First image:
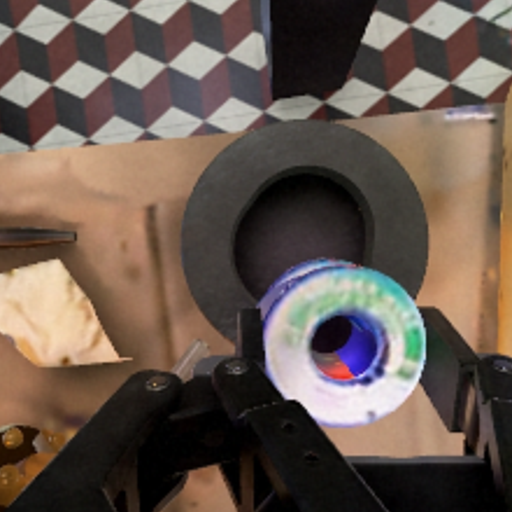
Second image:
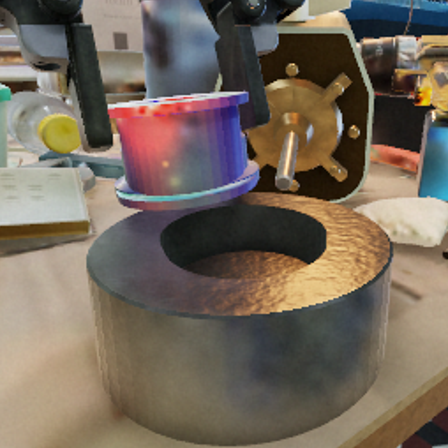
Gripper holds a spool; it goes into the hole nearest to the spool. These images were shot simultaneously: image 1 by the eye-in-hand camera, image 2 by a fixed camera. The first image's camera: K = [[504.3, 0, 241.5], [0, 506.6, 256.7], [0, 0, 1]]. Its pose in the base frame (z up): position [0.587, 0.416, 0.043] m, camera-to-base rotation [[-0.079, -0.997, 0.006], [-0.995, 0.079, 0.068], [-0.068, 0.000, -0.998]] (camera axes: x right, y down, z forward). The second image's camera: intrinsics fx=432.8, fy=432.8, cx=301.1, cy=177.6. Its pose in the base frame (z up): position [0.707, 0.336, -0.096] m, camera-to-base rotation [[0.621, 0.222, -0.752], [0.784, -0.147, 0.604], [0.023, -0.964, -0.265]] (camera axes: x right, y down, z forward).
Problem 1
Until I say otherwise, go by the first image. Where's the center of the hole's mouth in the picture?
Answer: (302, 243)

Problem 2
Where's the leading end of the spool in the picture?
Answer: (320, 337)

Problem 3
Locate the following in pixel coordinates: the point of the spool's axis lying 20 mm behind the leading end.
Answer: (330, 352)

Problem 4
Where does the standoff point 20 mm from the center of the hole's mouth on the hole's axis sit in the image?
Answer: (305, 241)

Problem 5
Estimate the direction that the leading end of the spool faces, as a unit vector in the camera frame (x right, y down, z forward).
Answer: [-0.02, -0.08, 1.00]

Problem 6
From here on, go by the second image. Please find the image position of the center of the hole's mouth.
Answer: (246, 234)

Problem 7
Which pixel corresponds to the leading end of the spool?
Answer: (190, 186)

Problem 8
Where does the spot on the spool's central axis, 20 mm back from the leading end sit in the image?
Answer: (182, 135)

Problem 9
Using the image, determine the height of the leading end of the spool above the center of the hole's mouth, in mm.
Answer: 8.4

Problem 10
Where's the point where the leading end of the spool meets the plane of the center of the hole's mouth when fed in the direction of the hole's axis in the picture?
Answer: (191, 207)

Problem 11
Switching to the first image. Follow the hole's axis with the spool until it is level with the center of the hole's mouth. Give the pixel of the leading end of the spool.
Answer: (318, 334)

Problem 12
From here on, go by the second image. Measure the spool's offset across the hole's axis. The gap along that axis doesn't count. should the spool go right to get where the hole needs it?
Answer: yes

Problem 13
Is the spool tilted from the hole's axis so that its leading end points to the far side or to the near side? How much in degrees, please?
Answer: 2° to the near side

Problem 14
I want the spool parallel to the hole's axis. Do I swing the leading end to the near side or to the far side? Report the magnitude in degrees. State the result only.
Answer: 2° to the far side

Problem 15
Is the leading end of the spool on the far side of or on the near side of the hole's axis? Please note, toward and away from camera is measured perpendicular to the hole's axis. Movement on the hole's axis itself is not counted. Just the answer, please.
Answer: far side

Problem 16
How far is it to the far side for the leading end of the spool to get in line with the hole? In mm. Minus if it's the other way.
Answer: -30.0

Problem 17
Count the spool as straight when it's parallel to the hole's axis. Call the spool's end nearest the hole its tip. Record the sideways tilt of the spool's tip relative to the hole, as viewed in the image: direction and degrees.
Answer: Right, 6°

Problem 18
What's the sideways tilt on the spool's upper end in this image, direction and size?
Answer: Left, 6°
